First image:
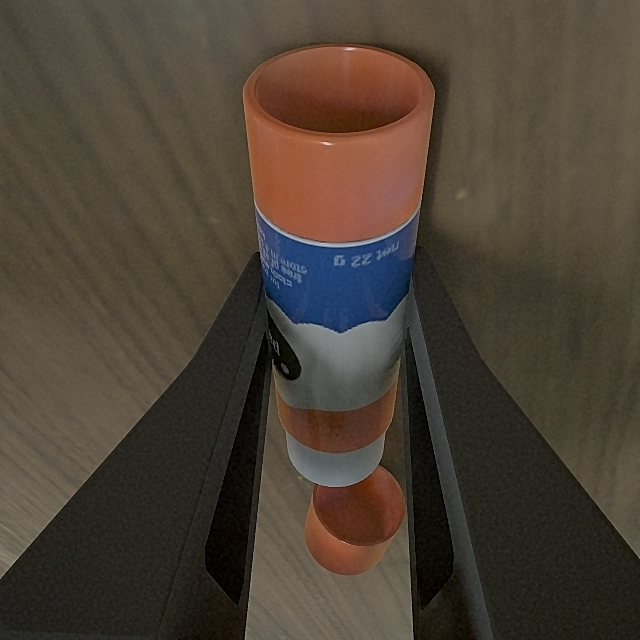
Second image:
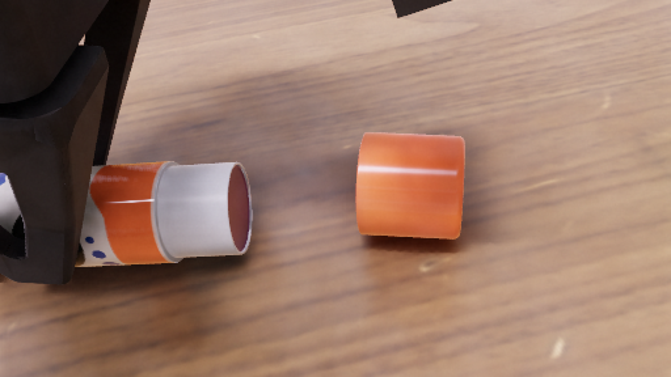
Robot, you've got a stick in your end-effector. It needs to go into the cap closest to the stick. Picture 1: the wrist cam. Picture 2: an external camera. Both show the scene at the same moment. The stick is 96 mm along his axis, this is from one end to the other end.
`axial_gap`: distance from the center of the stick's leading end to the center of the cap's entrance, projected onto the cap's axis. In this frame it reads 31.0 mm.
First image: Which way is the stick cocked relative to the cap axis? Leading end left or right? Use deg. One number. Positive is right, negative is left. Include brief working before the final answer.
Leading end at [335, 442]
50 mm back along its center line: [336, 309]
If it were straight, that would be at [374, 312]
The difference has a component of 36.4 px left
At about 5.16 px/mm, that's 36.4 / 5.16 = 7.1 mm
Its tail end leans asin(7.1 / 50) = 8° that way, so its leading end points right
Final answer: +8
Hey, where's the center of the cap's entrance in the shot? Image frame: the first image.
[359, 500]
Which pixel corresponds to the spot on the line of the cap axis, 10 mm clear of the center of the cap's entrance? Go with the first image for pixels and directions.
[365, 484]
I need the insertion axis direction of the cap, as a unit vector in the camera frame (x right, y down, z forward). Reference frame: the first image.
[-0.13, 0.65, 0.75]
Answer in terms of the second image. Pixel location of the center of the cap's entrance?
[364, 183]
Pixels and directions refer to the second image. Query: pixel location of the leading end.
[241, 208]
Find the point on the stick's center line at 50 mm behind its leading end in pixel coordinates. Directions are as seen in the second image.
[60, 217]
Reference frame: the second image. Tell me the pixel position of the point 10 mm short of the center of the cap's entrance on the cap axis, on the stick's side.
[327, 181]
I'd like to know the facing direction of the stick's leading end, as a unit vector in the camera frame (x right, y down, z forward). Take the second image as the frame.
[0.99, -0.06, -0.09]
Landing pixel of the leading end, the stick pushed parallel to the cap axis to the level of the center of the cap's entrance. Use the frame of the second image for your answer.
[357, 215]
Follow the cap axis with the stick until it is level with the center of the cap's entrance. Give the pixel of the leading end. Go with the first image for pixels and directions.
[319, 497]
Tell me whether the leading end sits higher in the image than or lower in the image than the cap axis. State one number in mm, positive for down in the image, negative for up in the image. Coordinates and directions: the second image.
+8.3
